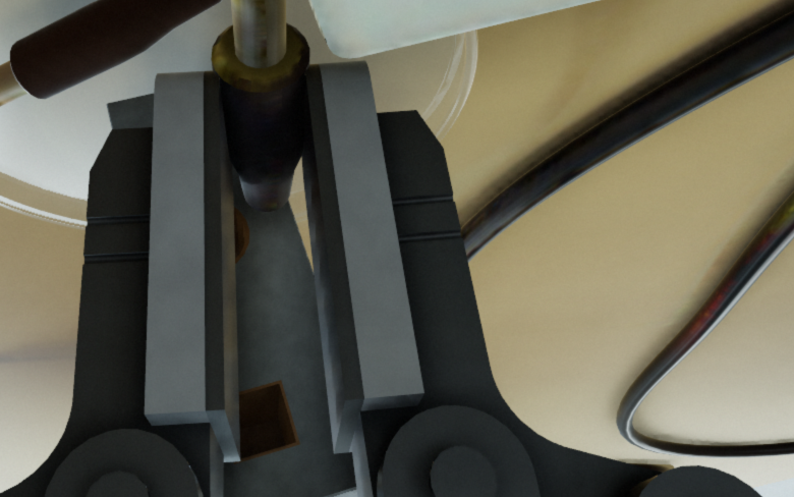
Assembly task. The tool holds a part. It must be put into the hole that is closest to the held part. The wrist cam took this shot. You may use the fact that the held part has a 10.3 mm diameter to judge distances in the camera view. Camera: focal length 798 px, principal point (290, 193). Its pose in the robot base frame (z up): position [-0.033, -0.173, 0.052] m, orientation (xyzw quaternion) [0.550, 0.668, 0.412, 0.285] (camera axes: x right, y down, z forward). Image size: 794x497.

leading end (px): (267, 193)
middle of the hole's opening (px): (207, 235)
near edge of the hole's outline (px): (209, 271)
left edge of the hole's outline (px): (168, 239)
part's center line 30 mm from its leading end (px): (260, 39)
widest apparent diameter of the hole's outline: 78 px
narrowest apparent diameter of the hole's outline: 68 px
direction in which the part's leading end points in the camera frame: [0.00, 0.53, 0.85]
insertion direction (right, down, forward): [-0.02, 0.50, 0.87]
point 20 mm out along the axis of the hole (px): (195, 160)
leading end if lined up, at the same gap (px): (202, 206)
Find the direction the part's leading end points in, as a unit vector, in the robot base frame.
[0.97, 0.23, 0.03]
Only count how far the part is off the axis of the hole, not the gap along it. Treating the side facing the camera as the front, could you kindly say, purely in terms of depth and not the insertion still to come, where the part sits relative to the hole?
Behind it
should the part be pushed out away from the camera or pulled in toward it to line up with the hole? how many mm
pulled in toward the camera, 1.1 mm
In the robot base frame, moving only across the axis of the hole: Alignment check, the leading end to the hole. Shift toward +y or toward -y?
-y
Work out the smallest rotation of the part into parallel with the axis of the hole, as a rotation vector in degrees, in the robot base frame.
[0, 2, -1]
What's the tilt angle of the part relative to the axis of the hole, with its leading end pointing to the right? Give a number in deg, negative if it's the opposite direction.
1.0
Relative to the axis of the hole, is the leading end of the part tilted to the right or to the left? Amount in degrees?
right, 1.0 degrees
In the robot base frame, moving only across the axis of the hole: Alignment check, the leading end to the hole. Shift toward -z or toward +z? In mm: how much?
+z, 1.4 mm
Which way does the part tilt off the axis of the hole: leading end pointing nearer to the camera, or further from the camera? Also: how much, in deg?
nearer, 1.9 degrees
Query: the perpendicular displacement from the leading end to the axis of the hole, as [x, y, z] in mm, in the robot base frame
[1.8, -8.5, 1.4]
